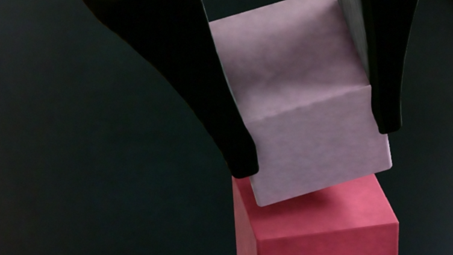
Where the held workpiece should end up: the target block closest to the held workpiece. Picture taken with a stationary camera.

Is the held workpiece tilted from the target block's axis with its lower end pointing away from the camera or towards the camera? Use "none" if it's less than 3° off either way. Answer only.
away
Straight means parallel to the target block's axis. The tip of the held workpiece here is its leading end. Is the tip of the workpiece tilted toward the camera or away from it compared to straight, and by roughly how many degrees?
Away from the camera, 20°
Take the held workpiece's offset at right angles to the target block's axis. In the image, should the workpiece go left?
No
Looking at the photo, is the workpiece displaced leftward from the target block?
Yes
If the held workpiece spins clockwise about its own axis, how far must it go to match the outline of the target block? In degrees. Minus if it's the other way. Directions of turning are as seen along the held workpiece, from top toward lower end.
0
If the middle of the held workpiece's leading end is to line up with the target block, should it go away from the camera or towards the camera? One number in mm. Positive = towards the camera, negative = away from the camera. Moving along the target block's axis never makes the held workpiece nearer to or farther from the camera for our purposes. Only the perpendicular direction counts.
4.2
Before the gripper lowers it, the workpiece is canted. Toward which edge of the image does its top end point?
Left
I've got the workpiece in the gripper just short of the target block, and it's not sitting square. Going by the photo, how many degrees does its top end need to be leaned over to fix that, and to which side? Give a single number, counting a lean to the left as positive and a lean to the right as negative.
-8°
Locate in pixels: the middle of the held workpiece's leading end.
[308, 137]
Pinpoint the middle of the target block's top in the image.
[312, 192]
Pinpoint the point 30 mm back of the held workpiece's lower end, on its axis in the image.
[290, 60]
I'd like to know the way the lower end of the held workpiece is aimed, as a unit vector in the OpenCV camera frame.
[0.20, 0.61, 0.76]
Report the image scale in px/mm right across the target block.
3.9
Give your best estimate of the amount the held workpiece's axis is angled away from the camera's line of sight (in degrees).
39°
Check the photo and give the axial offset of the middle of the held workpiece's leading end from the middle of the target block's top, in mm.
14.2 mm
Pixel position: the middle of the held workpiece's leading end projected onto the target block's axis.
[311, 146]
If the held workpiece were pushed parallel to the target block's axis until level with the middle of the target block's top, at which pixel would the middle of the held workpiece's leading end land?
[308, 183]
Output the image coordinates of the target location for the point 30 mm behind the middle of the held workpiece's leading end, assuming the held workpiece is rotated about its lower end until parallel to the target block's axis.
[307, 32]
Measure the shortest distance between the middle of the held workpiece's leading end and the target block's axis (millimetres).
4.3 mm
